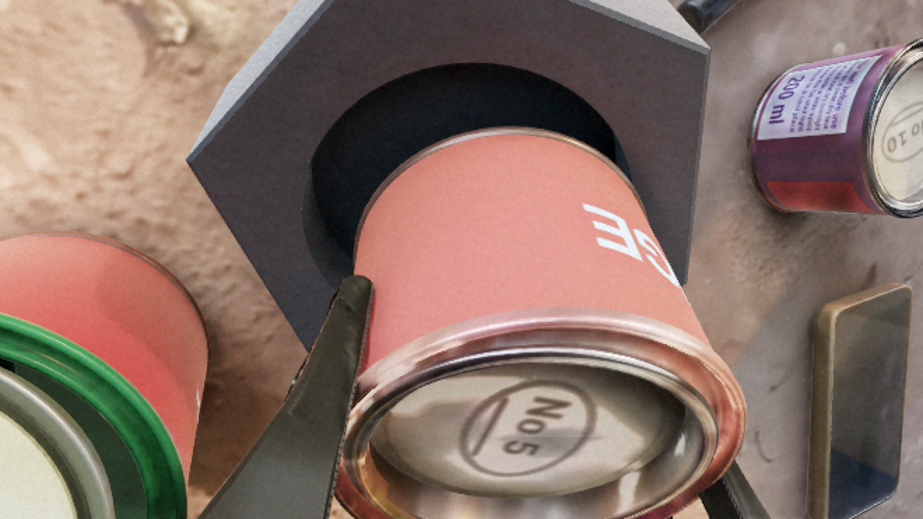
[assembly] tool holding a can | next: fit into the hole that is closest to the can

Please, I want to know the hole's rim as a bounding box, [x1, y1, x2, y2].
[302, 63, 632, 342]
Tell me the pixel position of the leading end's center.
(502, 267)
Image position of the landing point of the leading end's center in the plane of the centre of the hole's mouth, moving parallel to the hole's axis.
(501, 262)
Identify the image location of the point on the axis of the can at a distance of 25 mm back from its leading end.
(510, 331)
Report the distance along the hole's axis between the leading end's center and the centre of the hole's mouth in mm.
2.0 mm
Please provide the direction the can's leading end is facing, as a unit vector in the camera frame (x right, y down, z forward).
[-0.06, -0.69, 0.72]
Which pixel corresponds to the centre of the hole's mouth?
(470, 231)
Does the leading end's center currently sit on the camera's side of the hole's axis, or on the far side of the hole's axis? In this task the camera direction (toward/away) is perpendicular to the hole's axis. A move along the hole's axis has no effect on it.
far side
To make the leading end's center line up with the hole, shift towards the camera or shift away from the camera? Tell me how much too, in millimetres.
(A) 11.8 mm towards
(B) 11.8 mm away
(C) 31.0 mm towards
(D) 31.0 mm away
A
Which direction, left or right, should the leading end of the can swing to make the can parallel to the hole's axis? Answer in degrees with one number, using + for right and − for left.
-1
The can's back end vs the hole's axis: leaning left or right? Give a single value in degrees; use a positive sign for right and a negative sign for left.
-1
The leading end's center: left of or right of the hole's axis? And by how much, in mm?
7.3 mm right
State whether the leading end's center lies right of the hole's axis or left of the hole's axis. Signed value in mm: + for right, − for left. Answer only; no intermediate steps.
7.3
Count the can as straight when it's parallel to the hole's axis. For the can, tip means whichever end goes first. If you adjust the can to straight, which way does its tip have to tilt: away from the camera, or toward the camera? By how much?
Toward the camera, 3 degrees
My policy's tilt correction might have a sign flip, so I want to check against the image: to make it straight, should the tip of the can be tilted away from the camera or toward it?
The tip should be tilted toward the camera.
